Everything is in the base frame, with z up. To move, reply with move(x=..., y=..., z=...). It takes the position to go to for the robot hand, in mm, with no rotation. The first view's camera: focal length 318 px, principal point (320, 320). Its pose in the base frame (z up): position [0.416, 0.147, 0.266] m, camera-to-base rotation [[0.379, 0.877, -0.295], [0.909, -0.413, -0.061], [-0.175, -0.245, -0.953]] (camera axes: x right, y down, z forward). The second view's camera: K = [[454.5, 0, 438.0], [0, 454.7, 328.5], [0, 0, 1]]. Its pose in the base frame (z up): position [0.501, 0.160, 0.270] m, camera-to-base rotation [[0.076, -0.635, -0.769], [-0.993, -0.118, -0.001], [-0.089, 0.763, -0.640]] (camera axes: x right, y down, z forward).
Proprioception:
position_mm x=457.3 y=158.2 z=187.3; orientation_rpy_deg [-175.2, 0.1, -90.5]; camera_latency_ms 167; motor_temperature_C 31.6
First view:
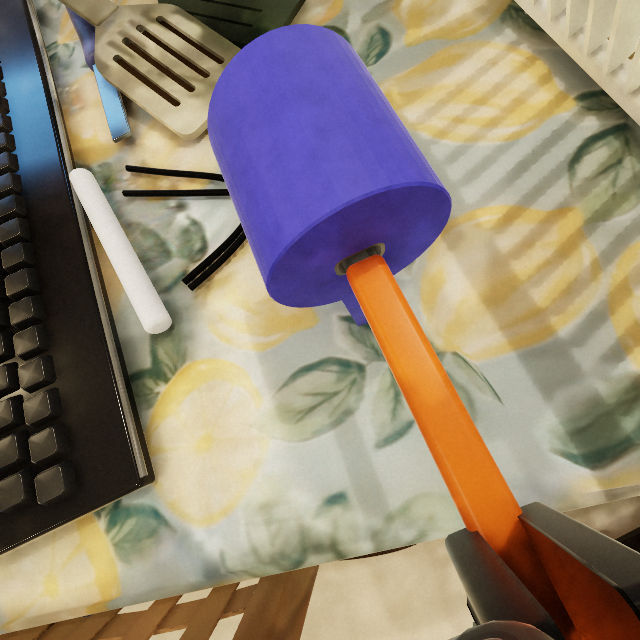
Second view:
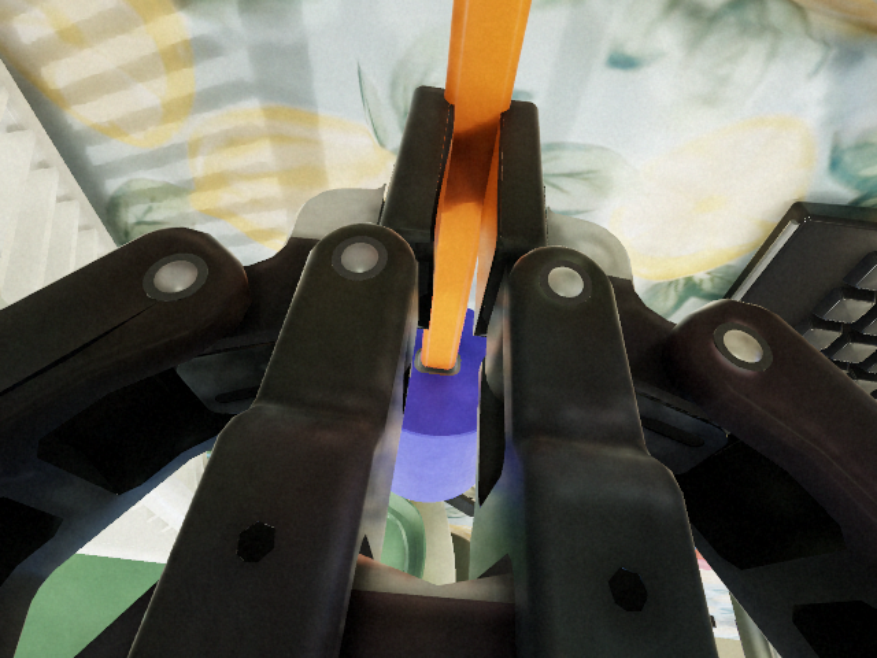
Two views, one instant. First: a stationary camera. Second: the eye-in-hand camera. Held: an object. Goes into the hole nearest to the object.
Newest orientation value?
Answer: [-175.2, 0.1, -90.5]
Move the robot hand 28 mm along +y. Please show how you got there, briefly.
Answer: Now at x=457.3 y=158.2 z=187.3
Move by x=0.0 y=28.0 z=0.0
x: 457.3 + 0.0 = 457.3
y: 158.2 + 28.0 = 186.2
z: 187.3 + 0.0 = 187.3
=> move(x=457.3, y=186.2, z=187.3)
